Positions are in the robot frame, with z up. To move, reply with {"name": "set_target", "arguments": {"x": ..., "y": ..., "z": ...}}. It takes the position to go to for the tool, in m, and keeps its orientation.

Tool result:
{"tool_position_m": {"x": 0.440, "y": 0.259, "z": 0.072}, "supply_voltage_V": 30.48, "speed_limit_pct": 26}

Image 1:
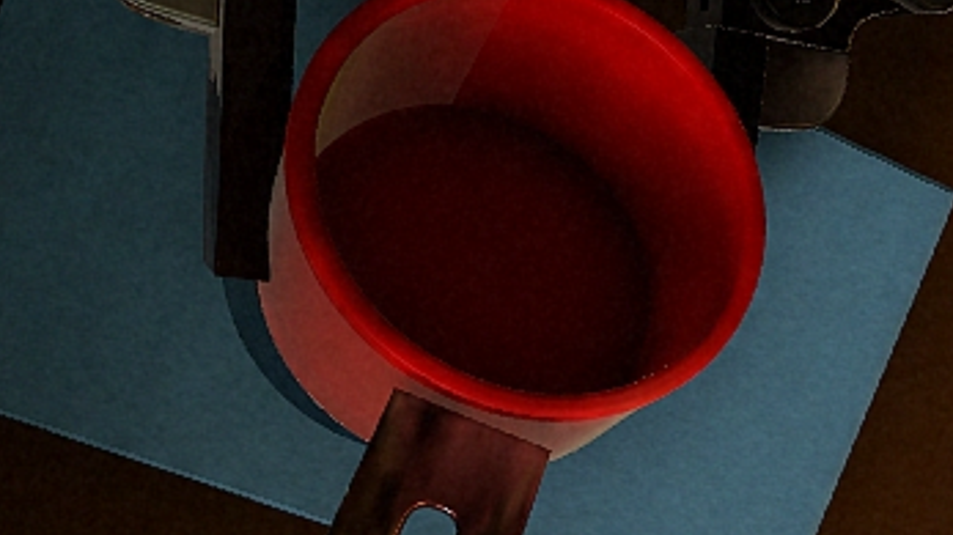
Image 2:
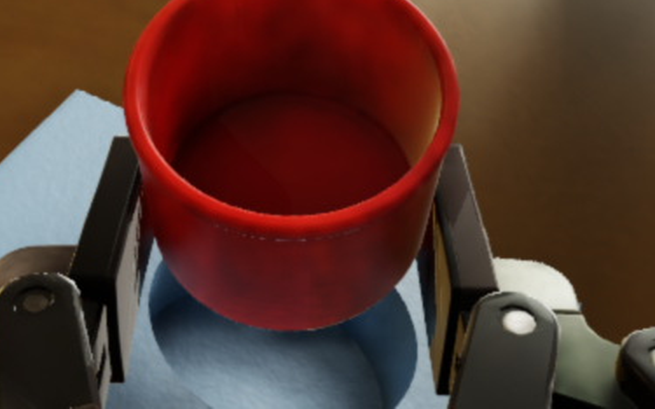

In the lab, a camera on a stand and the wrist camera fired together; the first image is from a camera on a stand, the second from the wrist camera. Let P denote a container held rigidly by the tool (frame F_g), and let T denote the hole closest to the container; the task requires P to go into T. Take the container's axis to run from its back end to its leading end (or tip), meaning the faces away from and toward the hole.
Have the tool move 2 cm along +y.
{"name": "set_target", "arguments": {"x": 0.440, "y": 0.279, "z": 0.072}}
